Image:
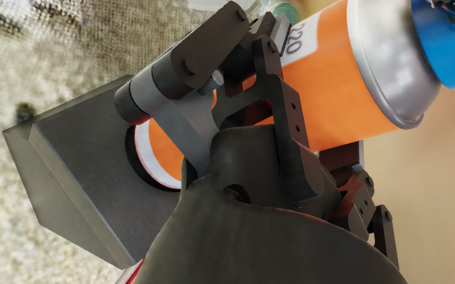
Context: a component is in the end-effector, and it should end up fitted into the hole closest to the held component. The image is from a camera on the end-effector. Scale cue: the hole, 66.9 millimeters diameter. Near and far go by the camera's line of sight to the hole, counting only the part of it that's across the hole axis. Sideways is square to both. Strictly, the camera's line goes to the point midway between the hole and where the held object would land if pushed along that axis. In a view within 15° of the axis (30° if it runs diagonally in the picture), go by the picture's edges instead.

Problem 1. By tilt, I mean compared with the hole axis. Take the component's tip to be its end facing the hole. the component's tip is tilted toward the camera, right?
yes
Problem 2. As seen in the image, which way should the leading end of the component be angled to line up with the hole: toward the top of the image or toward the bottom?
bottom
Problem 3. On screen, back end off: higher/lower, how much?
Lower, 13°
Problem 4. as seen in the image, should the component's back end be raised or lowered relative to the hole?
it should be raised.
